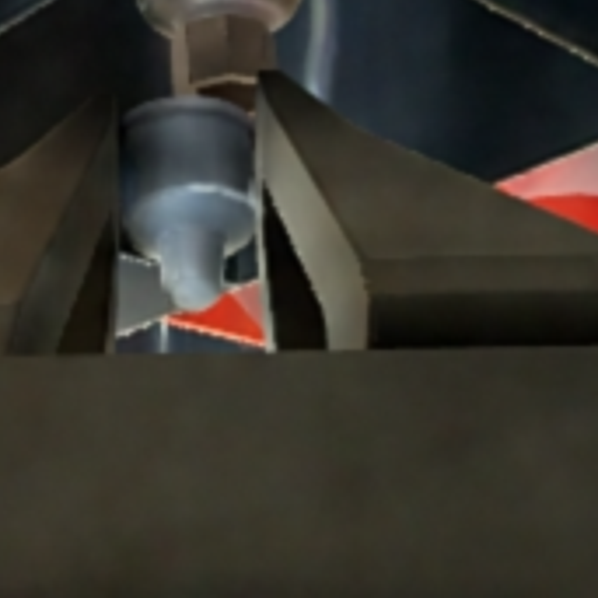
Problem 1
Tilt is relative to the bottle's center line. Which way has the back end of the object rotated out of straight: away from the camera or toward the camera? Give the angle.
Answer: Toward the camera, 10°

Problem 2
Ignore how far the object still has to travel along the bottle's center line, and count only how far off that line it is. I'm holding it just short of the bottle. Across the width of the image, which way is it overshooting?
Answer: To the left.

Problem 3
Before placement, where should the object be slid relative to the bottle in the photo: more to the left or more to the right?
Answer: It should be slid more to the right.

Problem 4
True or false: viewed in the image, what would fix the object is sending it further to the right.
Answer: True

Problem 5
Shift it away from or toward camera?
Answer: Away

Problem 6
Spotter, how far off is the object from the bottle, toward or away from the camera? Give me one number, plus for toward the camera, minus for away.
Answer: +2.9 mm
